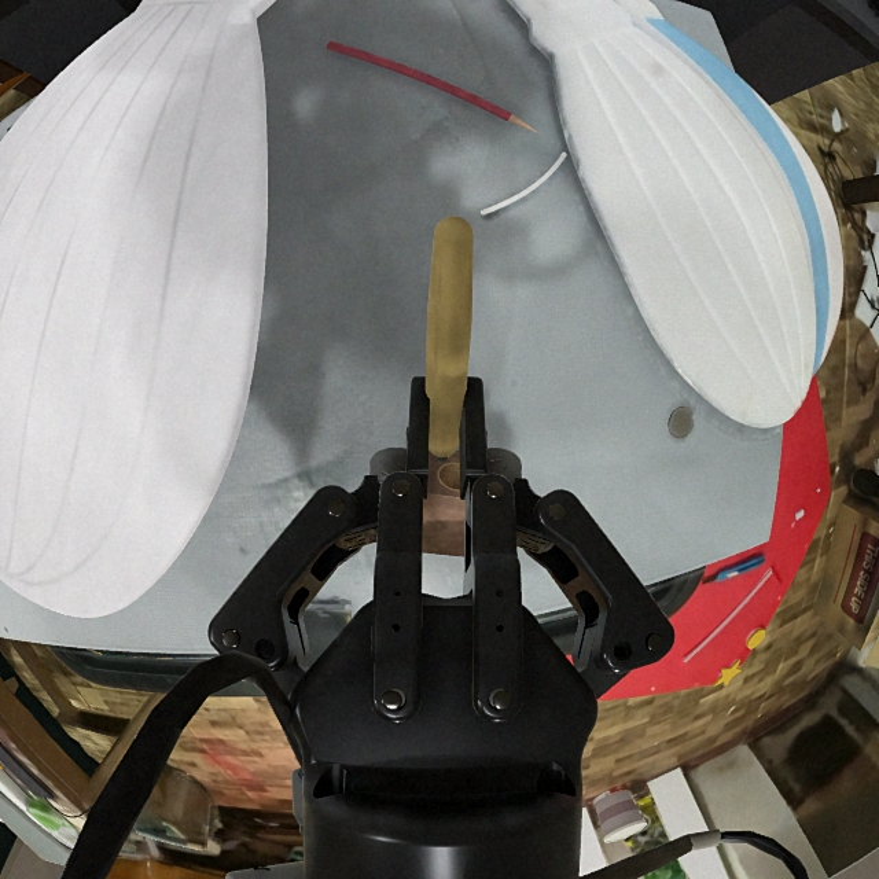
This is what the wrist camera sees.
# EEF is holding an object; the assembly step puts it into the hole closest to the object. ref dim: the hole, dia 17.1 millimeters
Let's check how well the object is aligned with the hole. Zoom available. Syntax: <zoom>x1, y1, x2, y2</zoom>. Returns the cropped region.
<zoom>370, 360, 540, 530</zoom>
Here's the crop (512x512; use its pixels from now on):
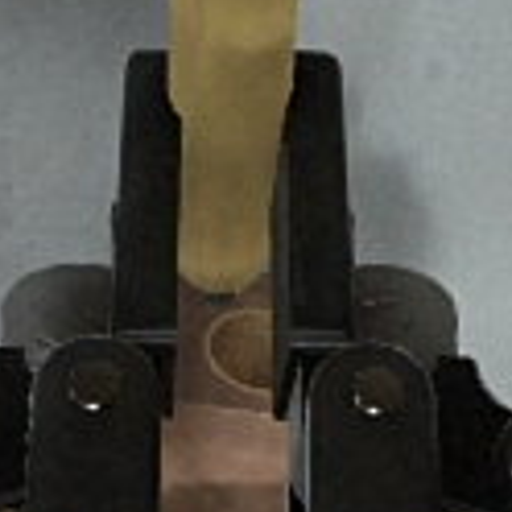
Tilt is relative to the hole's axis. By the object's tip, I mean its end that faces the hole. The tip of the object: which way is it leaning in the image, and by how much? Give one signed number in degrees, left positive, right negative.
-3°
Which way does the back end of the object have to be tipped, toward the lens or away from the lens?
Away from the lens
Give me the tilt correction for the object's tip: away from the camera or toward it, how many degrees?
Toward the camera, 25°
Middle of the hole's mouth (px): (262, 350)
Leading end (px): (217, 301)
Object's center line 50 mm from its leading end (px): (225, 145)
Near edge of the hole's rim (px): (253, 388)
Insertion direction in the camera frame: [-0.16, 0.74, 0.66]
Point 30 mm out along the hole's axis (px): (301, 209)
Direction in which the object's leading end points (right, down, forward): [-0.01, 0.42, 0.91]
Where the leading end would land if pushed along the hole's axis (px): (208, 343)
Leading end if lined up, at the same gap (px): (274, 308)
